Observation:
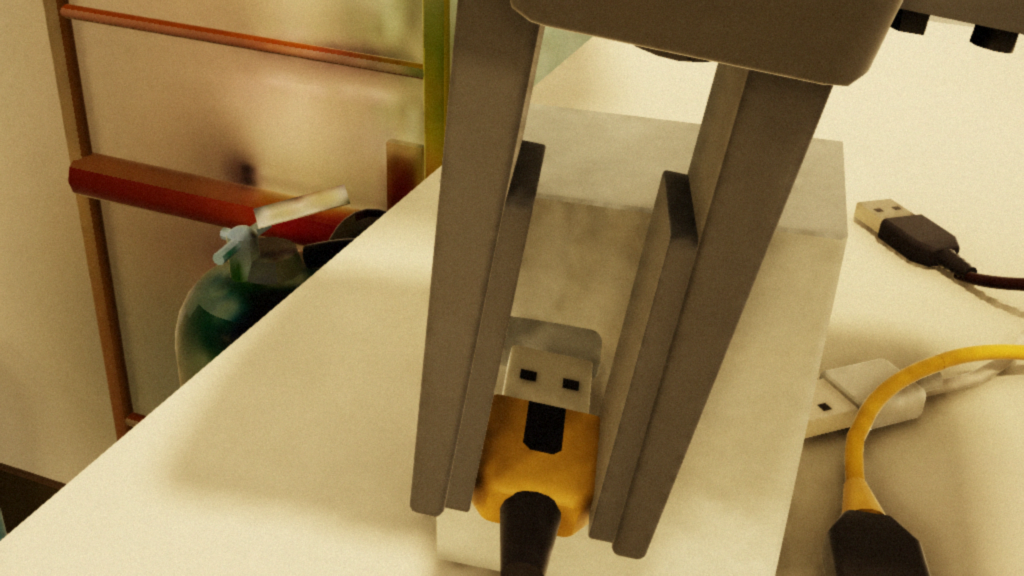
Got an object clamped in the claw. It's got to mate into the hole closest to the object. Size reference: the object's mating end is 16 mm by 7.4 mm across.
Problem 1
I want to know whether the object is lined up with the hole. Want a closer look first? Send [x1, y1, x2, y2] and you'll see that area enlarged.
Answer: [260, 136, 700, 576]
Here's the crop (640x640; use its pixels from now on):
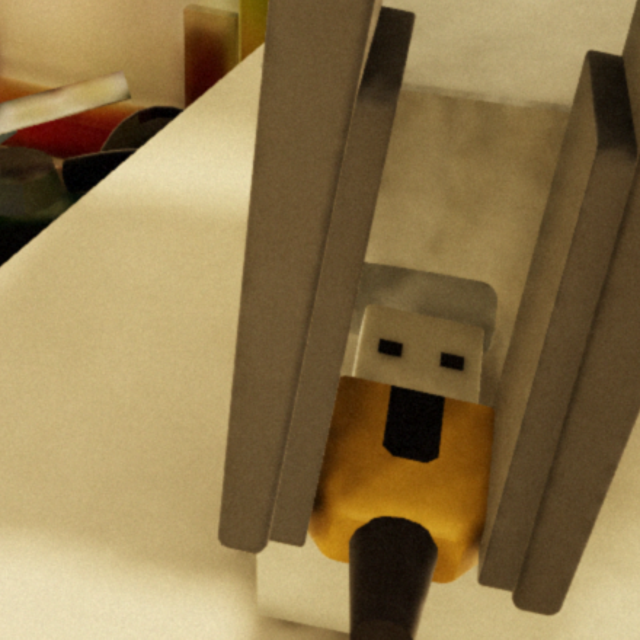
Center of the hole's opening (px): (410, 307)
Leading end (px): (421, 331)
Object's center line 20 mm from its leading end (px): (403, 473)
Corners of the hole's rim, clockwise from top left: (327, 255), (499, 283), (492, 358), (325, 329)
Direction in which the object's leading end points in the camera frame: [0.11, -0.58, 0.81]
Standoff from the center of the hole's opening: 2.9 mm
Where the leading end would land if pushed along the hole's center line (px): (427, 316)

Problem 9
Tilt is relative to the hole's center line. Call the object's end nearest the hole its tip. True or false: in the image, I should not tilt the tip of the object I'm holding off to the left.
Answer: True

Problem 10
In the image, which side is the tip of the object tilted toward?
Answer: Left

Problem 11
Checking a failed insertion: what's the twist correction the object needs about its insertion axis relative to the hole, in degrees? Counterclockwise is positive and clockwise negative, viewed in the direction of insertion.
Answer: 10°

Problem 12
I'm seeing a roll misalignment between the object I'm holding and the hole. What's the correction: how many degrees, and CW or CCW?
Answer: 10° CCW

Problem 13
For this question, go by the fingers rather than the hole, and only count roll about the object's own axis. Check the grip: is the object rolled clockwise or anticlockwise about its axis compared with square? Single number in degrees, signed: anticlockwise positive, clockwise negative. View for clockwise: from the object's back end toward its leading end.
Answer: -1

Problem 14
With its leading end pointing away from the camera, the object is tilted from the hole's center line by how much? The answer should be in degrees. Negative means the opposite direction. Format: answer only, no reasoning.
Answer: -4

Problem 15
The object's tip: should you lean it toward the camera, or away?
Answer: away
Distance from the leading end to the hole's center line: 2.0 mm
